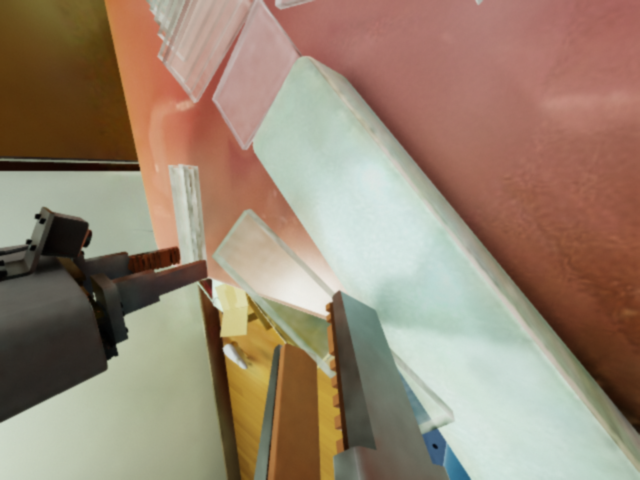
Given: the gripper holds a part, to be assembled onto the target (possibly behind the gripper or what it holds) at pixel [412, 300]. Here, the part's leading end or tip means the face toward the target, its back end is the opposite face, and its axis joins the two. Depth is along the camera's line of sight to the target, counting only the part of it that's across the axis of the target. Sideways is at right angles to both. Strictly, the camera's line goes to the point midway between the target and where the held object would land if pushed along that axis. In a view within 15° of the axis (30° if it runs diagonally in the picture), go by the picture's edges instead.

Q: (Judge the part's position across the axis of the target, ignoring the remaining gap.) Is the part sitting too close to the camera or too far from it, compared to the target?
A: Too far
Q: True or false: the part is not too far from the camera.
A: False
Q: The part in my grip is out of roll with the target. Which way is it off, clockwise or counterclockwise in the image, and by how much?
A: Counterclockwise, by 5.6°.
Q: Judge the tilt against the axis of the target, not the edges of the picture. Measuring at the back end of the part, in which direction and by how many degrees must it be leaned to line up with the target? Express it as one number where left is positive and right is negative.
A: +15.0°
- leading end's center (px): (325, 325)
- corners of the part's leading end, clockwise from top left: (250, 208), (452, 410), (396, 435), (218, 253)
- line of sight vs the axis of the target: 30.6 degrees
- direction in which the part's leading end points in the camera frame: [0.32, -0.27, 0.91]
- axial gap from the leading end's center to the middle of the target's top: 16.1 mm
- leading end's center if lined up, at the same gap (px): (395, 323)
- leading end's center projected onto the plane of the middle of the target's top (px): (347, 306)
